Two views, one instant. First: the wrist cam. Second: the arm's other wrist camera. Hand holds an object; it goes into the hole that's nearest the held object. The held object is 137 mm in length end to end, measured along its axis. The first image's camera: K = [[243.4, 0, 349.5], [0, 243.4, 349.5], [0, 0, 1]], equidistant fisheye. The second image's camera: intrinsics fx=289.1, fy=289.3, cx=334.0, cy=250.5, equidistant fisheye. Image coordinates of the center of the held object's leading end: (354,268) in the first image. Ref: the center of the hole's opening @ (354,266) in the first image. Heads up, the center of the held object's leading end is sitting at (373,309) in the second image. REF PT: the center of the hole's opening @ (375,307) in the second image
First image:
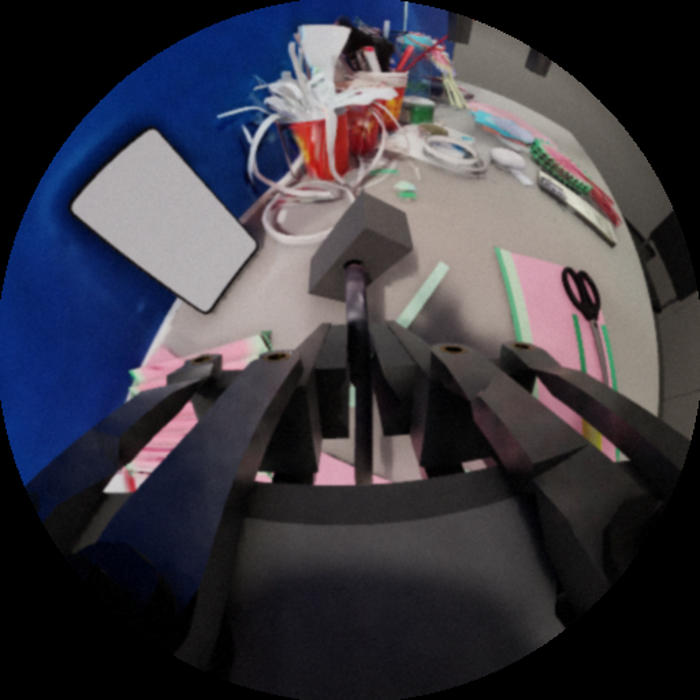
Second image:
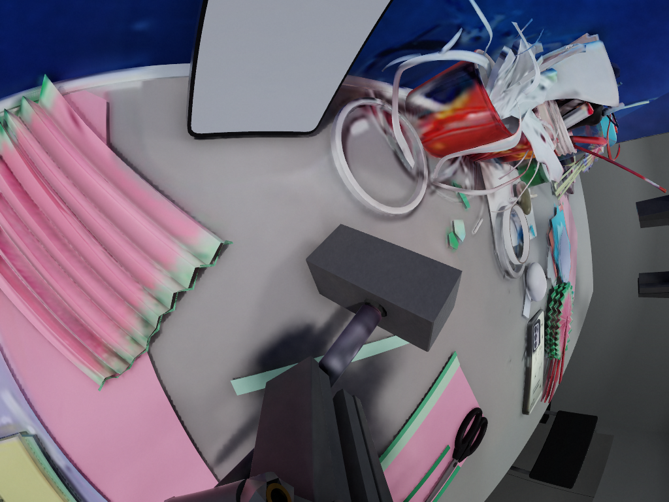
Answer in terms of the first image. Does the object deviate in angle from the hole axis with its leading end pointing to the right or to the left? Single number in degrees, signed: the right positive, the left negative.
-1
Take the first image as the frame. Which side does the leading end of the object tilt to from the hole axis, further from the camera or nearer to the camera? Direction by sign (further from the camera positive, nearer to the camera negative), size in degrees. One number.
+1
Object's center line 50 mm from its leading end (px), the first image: (358,353)
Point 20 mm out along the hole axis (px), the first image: (355,297)
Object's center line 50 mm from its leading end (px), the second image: (306,397)
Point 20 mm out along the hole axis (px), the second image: (350,340)
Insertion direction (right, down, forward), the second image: [0.61, -0.65, 0.46]
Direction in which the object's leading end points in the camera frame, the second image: [0.60, -0.65, 0.47]
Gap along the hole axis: 1 mm
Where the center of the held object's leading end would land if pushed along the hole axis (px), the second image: (375,307)
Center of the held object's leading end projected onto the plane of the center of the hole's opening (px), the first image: (354,266)
